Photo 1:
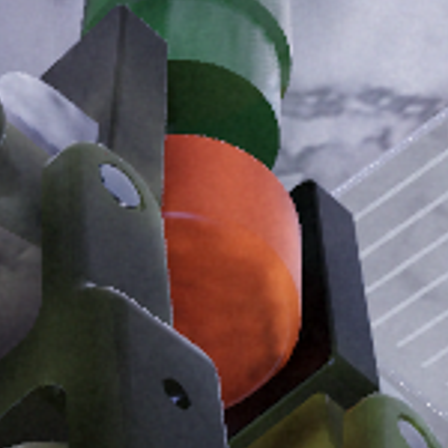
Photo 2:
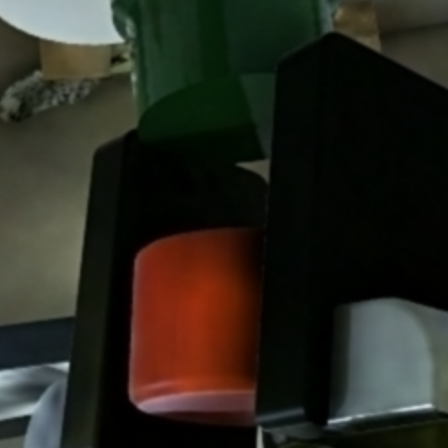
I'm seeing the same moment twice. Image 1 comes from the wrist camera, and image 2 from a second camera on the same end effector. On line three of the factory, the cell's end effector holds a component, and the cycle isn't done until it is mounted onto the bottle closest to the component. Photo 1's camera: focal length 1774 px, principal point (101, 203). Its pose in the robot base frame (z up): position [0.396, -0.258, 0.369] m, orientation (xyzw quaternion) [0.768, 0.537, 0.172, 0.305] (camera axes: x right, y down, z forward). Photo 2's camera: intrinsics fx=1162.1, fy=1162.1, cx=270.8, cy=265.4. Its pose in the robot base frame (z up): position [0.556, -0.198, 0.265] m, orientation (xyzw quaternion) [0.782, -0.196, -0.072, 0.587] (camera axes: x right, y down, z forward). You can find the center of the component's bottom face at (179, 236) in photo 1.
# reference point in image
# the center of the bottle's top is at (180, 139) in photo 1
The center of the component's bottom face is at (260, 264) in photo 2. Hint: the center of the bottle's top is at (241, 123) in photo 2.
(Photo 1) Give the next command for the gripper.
Tilt the component's back end 8° away from the viewer, pivoting on its leading end. Then slide it straight on.

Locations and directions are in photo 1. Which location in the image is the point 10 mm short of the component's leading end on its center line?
(173, 291)

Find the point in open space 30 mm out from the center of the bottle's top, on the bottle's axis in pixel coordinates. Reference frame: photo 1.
(171, 325)

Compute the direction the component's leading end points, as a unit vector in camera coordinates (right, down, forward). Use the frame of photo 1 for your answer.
[0.09, -0.54, 0.84]

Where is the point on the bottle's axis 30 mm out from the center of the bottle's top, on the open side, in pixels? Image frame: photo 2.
(274, 394)

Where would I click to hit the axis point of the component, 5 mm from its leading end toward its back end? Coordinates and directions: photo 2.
(259, 311)

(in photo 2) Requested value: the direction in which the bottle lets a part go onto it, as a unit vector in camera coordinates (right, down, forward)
[-0.12, -0.95, 0.30]

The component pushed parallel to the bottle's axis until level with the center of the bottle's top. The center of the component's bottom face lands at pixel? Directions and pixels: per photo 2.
(242, 121)

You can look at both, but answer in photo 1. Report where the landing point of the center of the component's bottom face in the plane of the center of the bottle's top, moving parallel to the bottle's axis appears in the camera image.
(183, 140)

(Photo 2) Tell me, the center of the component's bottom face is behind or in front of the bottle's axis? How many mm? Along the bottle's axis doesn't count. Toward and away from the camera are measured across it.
0 mm
